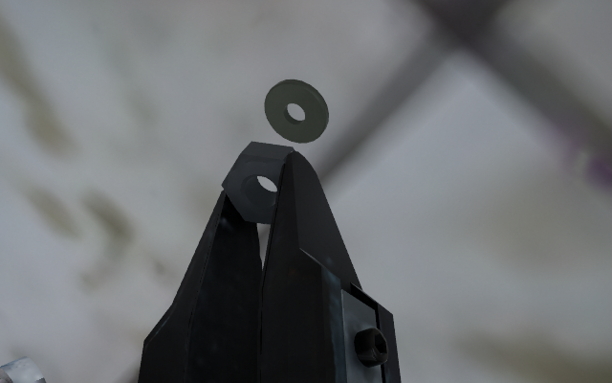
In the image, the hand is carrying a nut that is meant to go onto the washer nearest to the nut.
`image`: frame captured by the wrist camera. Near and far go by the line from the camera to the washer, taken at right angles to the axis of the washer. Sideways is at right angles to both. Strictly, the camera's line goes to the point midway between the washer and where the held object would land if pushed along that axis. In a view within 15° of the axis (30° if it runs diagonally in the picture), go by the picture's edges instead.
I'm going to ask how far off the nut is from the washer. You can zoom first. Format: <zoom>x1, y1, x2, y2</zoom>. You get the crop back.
<zoom>160, 0, 390, 230</zoom>
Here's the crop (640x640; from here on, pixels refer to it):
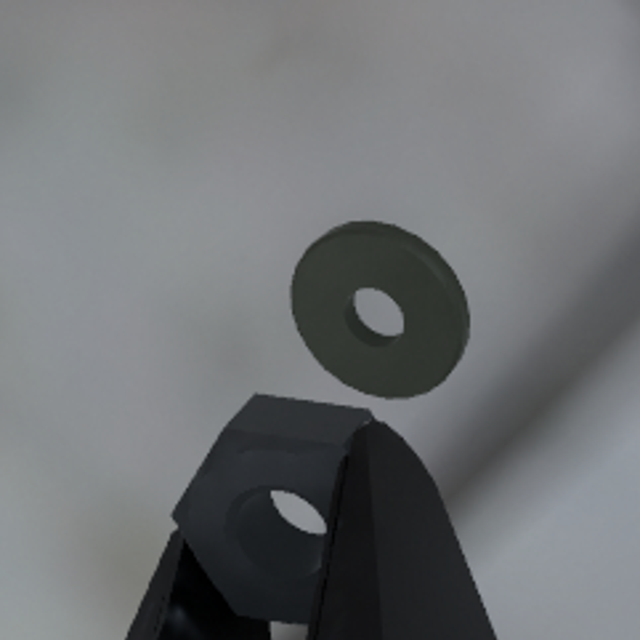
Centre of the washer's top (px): [373, 318]
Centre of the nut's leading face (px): [316, 489]
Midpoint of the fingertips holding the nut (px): [302, 470]
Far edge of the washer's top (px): [327, 375]
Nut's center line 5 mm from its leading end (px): [294, 519]
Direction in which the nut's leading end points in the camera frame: [0.28, -0.46, 0.85]
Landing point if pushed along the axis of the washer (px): [426, 351]
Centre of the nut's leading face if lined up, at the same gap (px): [256, 451]
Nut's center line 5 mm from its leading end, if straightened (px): [287, 525]
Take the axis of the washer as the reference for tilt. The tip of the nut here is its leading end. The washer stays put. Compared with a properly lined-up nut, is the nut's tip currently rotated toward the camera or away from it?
The tip is rotated 10° away from the camera.
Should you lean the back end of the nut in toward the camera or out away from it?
away
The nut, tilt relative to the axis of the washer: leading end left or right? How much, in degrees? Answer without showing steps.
Left, 1°
